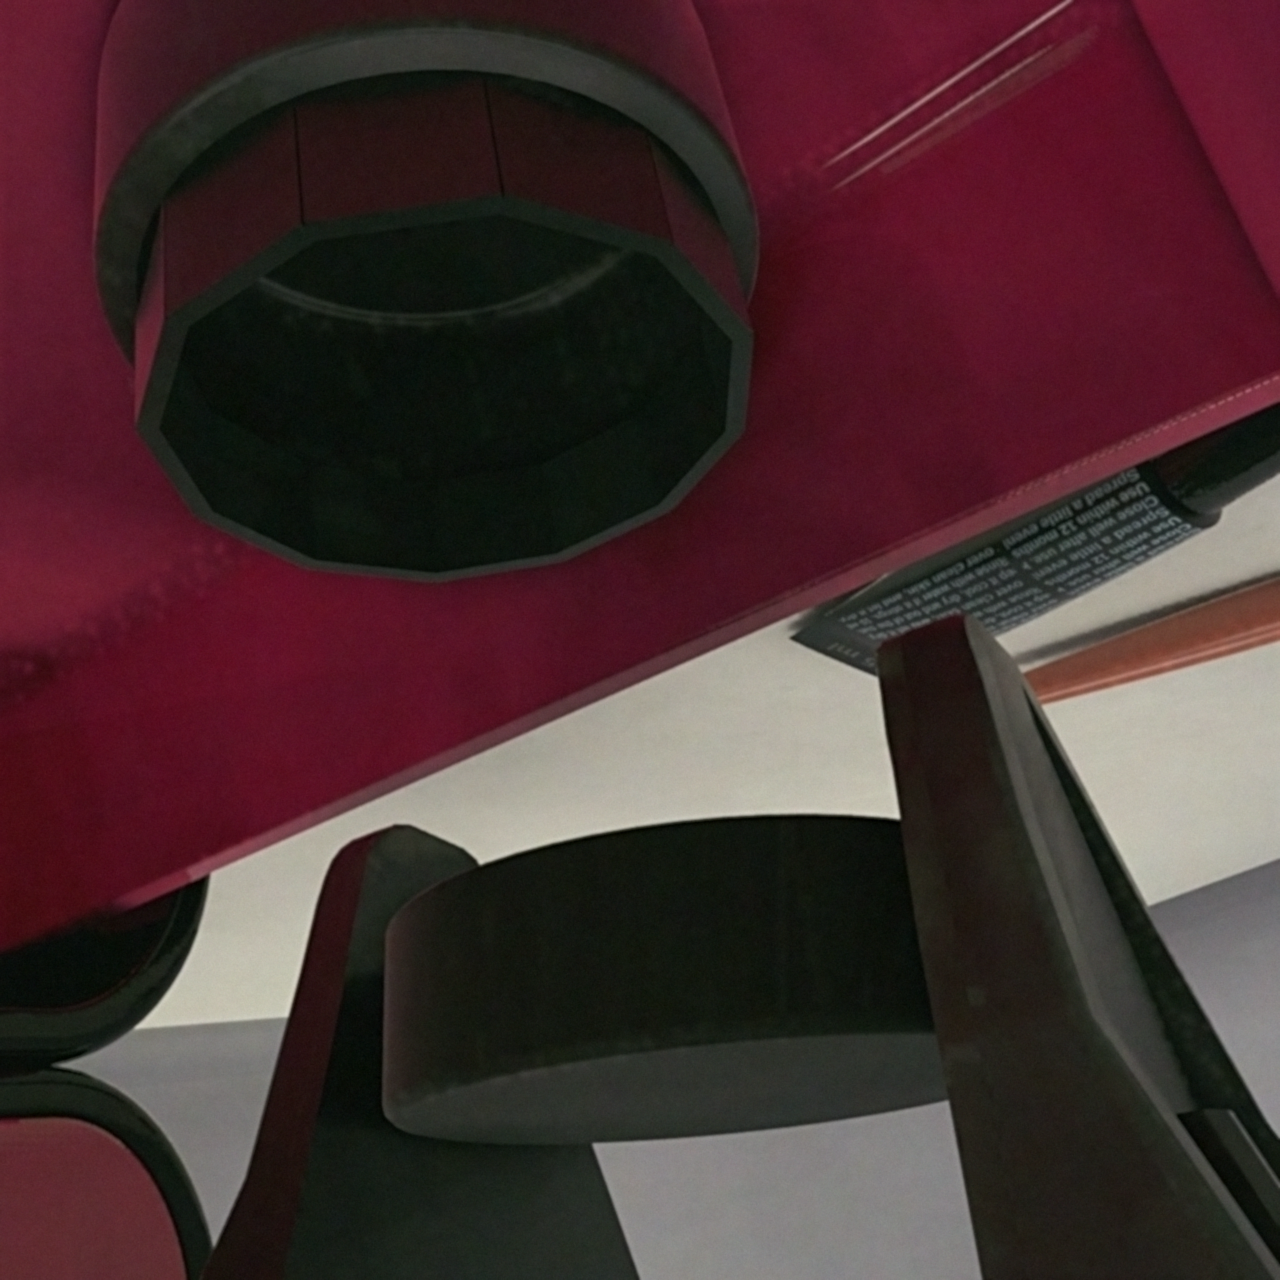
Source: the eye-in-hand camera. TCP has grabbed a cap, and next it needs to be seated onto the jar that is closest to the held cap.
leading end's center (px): (702, 919)
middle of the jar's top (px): (461, 430)
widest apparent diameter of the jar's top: 617 px
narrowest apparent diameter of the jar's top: 377 px
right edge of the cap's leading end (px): (1009, 891)
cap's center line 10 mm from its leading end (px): (716, 1054)
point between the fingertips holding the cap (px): (713, 815)
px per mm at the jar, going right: 14.6
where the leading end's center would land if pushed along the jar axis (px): (634, 574)
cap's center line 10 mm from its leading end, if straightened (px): (728, 1054)

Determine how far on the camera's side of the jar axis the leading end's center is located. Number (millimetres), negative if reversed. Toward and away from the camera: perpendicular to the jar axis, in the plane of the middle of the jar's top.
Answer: -24.5

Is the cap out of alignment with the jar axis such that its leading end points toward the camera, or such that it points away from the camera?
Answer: away

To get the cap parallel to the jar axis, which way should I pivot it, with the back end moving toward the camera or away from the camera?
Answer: away

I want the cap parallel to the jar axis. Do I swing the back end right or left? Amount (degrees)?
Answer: right, 5°

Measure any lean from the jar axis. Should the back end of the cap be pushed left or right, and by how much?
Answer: Right, 5°
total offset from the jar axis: 26.9 mm
